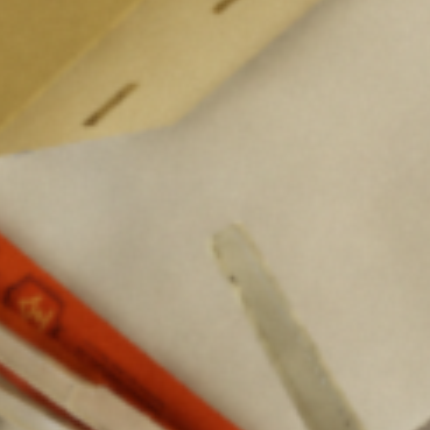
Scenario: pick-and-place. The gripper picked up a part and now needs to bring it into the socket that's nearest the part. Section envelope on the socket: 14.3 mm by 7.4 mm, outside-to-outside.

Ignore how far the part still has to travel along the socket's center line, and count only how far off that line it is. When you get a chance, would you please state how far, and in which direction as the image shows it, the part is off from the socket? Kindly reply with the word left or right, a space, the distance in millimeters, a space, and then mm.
right 2.2 mm

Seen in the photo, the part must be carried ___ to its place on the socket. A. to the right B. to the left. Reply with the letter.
B

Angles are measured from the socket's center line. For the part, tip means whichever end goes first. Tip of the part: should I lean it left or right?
Left.
